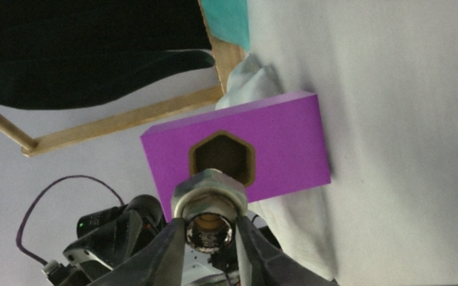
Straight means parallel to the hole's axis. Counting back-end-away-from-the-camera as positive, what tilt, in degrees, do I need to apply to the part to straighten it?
-7 degrees

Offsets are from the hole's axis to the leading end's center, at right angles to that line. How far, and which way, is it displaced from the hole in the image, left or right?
8 mm left

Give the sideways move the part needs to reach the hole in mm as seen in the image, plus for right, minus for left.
+8 mm
